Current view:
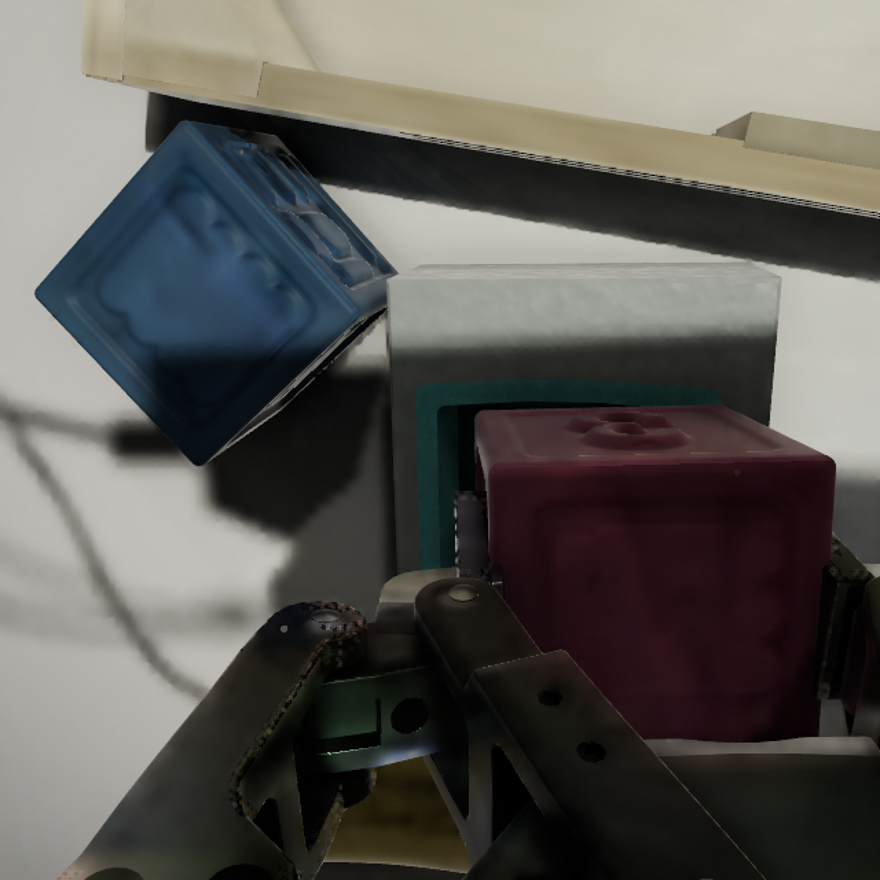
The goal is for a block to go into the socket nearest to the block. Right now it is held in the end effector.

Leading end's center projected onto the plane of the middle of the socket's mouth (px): (598, 510)
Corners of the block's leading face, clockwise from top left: (474, 409), (725, 403), (715, 638), (478, 644)
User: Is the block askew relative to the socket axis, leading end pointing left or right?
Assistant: Left
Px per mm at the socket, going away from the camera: 4.1
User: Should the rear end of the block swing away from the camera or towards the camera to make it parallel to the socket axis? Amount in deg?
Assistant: Away, 5°
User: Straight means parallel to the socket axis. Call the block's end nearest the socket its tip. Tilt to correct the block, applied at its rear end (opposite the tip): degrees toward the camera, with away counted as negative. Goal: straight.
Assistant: -5°
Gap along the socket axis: 10 mm
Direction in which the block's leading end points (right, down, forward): [0.00, -0.19, 0.98]
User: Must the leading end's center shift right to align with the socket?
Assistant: No
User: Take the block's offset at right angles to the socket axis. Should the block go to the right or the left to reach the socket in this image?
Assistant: The left
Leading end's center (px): (598, 527)
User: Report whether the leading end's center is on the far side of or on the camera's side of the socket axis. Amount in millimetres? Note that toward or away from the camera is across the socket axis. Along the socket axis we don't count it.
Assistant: Camera's side, 4 mm
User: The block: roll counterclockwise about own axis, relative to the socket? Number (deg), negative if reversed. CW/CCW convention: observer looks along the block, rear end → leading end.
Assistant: +1
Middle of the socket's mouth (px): (561, 526)
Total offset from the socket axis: 9 mm
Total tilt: 11°
